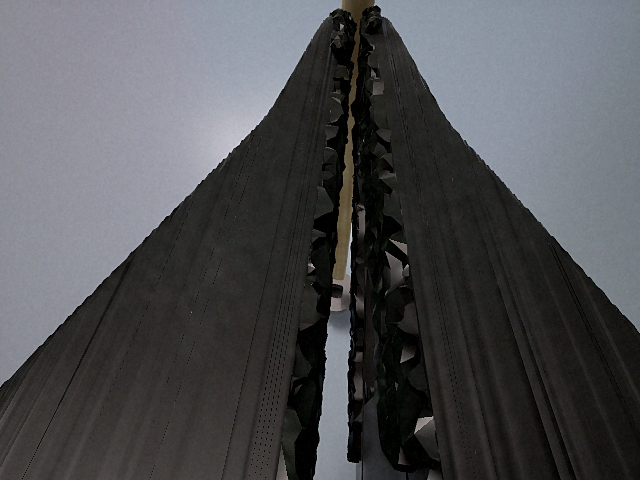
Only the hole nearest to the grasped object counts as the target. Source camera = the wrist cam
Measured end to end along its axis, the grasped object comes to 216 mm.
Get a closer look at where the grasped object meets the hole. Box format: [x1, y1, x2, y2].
[290, 220, 390, 320]
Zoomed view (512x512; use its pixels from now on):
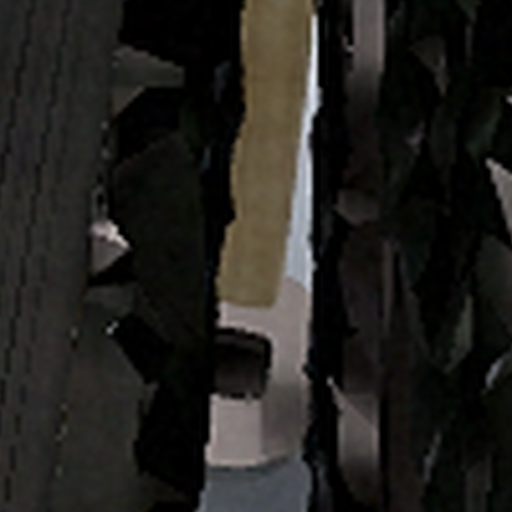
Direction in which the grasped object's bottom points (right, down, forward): [0.02, 0.31, 0.95]
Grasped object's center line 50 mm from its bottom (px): (259, 123)
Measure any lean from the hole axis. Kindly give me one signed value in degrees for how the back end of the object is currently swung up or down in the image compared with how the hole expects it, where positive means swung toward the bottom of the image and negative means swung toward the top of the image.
-7°
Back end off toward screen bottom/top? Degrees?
Toward screen top, 7°
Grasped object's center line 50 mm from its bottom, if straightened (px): (263, 196)
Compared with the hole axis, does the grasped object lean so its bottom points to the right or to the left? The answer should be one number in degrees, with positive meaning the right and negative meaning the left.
0
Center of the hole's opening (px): (235, 363)
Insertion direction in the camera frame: [0.01, 0.20, 0.98]
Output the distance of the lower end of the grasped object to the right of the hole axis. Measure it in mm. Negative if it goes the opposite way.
1
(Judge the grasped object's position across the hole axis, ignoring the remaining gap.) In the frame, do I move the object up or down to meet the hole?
down
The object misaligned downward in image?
No
